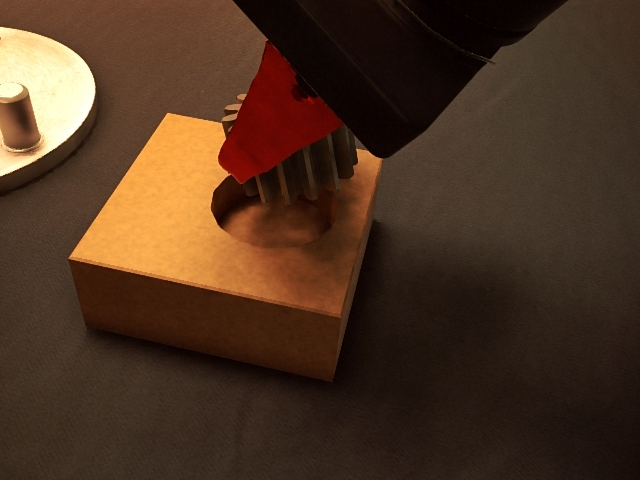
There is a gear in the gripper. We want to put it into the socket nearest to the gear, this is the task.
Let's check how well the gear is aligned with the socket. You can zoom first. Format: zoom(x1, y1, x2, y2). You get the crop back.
zoom(190, 0, 480, 290)
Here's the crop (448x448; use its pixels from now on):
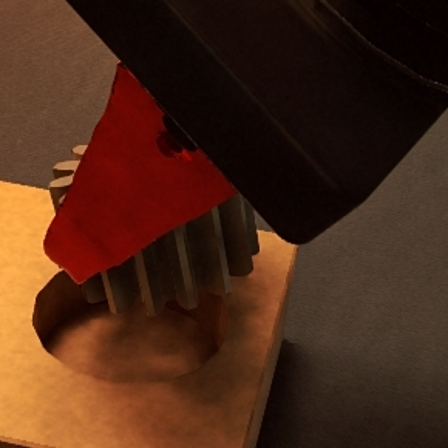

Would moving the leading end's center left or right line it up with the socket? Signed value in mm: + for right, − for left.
-7.4

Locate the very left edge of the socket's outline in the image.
(32, 309)

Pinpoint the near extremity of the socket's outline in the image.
(126, 384)

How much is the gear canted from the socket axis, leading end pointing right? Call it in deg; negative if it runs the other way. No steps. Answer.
13

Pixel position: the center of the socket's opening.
(131, 314)

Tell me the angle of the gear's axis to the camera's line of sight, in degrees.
59°

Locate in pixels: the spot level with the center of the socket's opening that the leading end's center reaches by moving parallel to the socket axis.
(164, 290)

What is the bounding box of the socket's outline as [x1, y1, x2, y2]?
[32, 253, 229, 383]

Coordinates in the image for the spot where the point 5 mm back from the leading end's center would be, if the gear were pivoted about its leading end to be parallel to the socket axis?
(167, 245)

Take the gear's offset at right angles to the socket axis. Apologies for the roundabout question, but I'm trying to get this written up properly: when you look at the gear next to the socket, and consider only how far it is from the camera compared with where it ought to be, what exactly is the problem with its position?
It's too far from the camera

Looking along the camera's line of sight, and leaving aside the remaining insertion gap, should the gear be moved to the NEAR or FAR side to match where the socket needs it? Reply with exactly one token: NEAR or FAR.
NEAR

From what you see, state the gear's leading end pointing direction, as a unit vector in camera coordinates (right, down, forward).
[0.16, 0.78, 0.60]

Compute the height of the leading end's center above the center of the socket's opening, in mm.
8.1 mm

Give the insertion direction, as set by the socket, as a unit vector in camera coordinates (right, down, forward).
[-0.07, 0.71, 0.70]

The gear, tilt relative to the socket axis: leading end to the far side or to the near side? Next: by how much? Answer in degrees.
Near side, 7°
